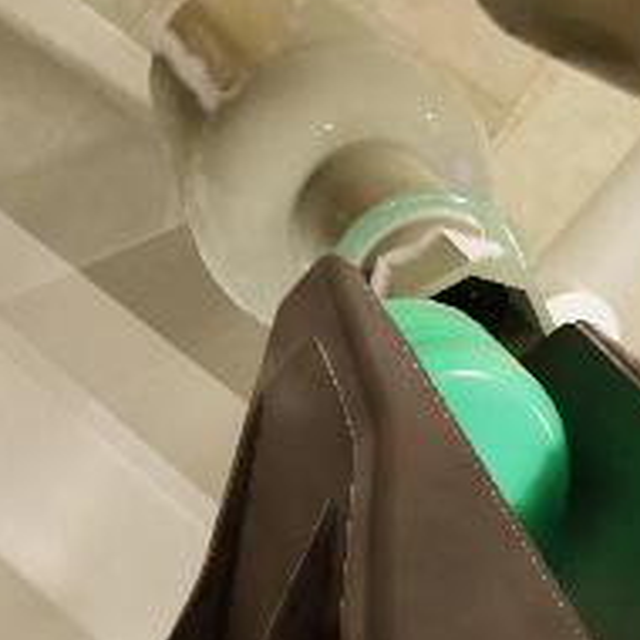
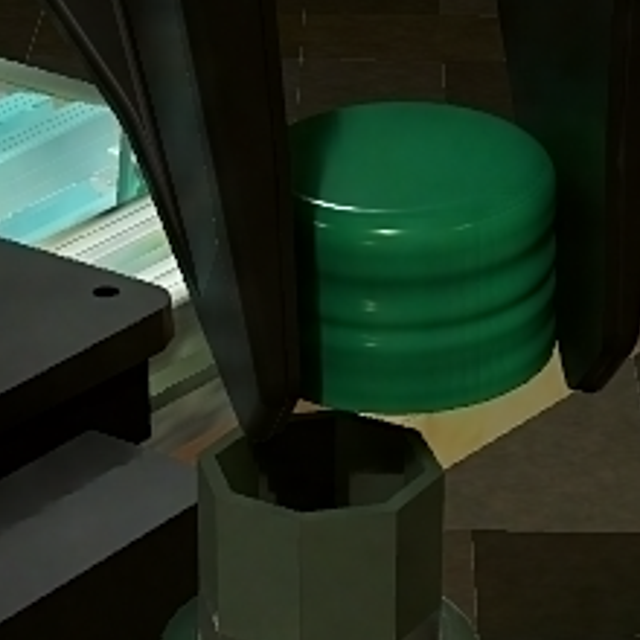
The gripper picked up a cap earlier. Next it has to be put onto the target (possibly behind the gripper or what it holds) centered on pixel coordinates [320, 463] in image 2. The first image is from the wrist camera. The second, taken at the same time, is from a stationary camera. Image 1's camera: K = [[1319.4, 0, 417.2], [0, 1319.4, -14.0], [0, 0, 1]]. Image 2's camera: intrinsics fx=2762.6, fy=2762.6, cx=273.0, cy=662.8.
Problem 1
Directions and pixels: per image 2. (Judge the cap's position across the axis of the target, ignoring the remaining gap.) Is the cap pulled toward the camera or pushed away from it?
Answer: pushed

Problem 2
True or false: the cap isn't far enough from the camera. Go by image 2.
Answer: False

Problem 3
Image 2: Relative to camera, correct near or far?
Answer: Near

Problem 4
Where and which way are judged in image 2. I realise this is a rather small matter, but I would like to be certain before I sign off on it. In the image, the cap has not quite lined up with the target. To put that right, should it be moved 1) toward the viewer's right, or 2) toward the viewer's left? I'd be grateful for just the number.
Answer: 2

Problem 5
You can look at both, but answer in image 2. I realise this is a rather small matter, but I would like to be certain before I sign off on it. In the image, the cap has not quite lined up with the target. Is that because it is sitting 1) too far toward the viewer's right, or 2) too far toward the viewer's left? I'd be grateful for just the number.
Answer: 1

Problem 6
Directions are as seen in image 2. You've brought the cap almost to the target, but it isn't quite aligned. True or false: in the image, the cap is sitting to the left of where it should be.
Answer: False

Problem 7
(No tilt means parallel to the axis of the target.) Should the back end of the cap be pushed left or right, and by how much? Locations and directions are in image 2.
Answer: Right, 2°

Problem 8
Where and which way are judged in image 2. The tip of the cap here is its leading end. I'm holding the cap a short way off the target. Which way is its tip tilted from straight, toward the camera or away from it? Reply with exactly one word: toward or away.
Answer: away
